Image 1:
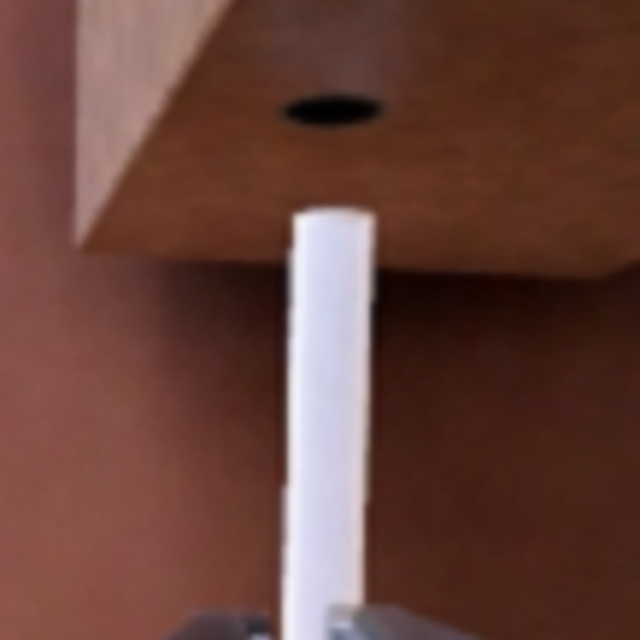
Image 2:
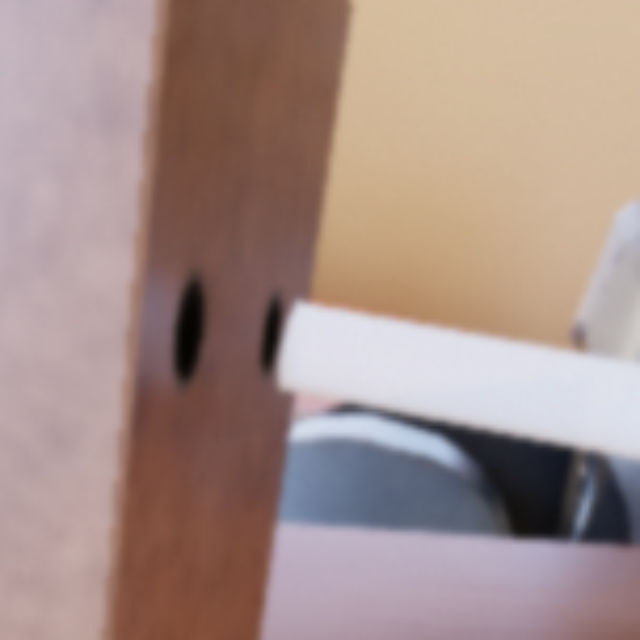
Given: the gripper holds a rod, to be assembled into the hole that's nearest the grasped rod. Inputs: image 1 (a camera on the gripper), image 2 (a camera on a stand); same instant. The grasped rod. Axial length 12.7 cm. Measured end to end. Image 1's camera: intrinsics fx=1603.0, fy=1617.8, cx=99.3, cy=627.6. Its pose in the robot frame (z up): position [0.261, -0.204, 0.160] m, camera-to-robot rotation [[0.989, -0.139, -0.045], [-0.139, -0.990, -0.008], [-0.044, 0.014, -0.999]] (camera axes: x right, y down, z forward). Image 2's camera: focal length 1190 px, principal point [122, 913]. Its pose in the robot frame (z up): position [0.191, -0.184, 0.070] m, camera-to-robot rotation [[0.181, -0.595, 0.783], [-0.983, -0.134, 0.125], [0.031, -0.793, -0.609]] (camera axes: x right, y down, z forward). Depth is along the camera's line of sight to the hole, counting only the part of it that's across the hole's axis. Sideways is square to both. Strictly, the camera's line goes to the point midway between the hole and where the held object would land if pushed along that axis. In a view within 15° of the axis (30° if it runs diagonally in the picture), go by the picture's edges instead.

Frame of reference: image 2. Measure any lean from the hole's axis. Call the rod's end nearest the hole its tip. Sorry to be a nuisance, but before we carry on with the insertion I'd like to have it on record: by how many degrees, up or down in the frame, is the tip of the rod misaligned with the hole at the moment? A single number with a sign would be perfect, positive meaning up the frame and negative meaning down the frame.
+3.9°

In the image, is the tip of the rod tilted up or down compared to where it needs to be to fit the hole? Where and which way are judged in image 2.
up
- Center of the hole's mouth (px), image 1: [332, 111]
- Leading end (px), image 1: [333, 216]
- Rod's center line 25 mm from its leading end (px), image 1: [324, 598]
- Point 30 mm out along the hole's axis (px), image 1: [324, 572]
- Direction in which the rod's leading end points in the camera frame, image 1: [0.01, -1.00, -0.09]
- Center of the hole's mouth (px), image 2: [189, 332]
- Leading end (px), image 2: [289, 345]
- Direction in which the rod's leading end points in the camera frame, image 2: [-0.94, -0.28, 0.20]
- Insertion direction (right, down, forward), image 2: [-0.94, -0.22, 0.25]
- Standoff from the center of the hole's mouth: 6.8 mm
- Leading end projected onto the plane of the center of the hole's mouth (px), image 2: [190, 335]
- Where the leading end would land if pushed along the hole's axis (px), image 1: [335, 112]

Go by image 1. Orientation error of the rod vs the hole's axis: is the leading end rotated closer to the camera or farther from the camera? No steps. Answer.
Closer

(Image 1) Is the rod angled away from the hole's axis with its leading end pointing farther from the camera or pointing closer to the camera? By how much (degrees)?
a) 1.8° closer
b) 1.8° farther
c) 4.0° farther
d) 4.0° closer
d
